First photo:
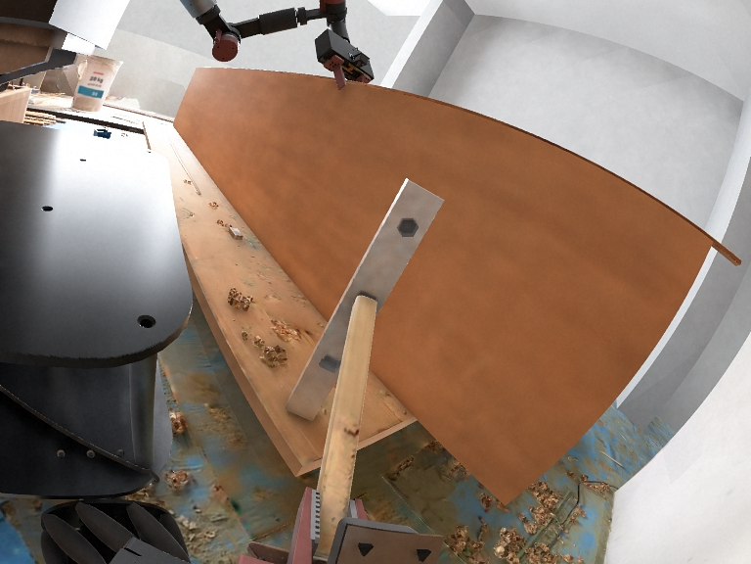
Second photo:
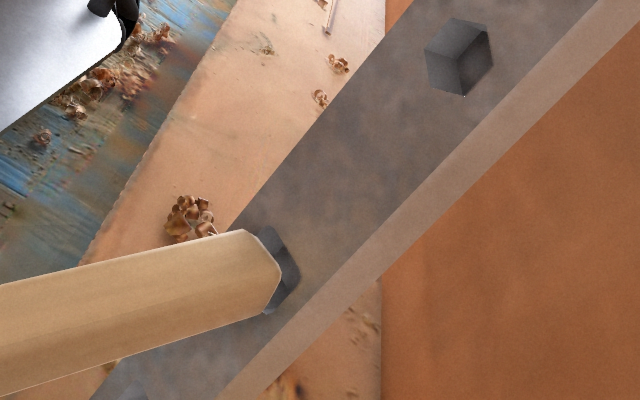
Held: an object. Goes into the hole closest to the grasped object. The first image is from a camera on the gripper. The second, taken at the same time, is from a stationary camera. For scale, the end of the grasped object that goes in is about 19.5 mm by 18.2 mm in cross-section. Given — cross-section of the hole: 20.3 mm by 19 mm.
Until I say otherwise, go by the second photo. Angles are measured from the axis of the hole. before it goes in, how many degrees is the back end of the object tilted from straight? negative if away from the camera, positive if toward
-7.9°
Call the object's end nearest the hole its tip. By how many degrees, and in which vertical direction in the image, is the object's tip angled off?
8.7° up
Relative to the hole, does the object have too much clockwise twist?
No.
